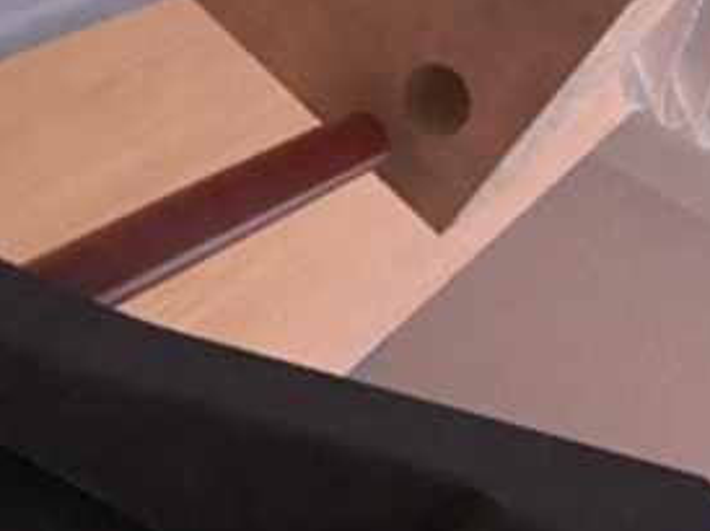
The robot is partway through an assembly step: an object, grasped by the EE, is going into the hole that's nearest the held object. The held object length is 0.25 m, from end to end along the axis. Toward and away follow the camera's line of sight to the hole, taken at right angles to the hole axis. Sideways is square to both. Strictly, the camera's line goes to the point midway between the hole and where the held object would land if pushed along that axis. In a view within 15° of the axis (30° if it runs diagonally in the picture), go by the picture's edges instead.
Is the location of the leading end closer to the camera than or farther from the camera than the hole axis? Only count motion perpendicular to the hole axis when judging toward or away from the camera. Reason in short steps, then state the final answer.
Leading end at (361, 140), hole at (436, 100)
Gap along the axis ≈ 2.4 mm
Pushed straight in, it lands at (372, 133)
Its miss has a component of 72.1 px farther from the camera
Scale that way ≈ 8.11 px/mm
Offset = 72.1 / 8.11 = 8.9 mm
Answer: Farther
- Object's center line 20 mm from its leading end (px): (261, 189)
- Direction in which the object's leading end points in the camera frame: [0.46, -0.08, 0.89]
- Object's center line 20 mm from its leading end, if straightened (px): (266, 200)
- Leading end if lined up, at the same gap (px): (426, 106)
